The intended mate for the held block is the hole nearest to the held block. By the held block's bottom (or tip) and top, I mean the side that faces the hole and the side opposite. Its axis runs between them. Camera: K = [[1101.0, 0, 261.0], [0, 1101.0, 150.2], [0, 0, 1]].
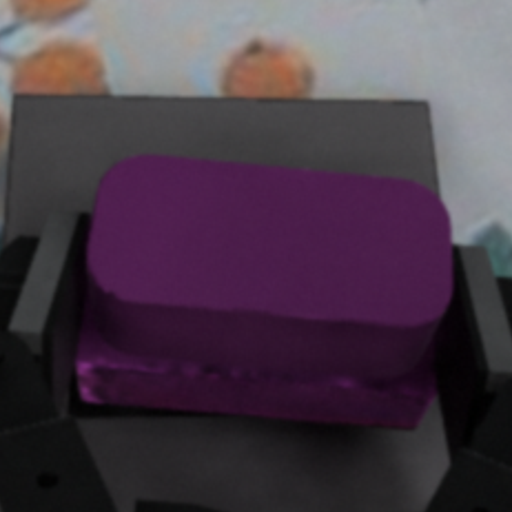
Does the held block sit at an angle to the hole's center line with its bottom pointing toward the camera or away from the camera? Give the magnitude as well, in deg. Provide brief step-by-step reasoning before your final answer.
Bottom at (254, 337)
30 mm back along its center line: (267, 267)
If it were straight, that would be at (272, 284)
The difference has a component of 15.4 px away from the camera
At about 5.43 px/mm, that's 15.4 / 5.43 = 2.8 mm
Its top leans asin(2.8 / 30) = 5° that way, so its bottom points toward the camera
Final answer: Toward, 5°
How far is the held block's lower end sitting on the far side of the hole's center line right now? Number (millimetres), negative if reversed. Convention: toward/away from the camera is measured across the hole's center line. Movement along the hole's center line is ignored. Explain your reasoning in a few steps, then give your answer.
Bottom at (254, 337), hole at (234, 329)
Gap along the axis ≈ 4.9 mm
Pushed straight in, it lands at (252, 344)
Its miss has a component of 9.0 px toward the camera
Scale that way ≈ 4.81 px/mm
Offset = 9.0 / 4.81 = 1.9 mm
Final answer: -1.9
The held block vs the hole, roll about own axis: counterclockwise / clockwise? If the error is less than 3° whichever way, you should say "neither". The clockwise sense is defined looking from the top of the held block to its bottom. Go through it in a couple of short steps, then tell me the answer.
Across its bottom, its midline runs from (92, 322) to (416, 352)
Matched to the hole, that would run from (90, 339) to (415, 334)
So it's rolled about 7° clockwise
Final answer: Clockwise
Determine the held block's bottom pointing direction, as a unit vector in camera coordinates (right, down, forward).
[-0.08, 0.54, 0.84]
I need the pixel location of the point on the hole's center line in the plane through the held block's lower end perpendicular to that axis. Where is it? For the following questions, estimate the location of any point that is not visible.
(236, 322)
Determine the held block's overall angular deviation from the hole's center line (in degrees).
6°
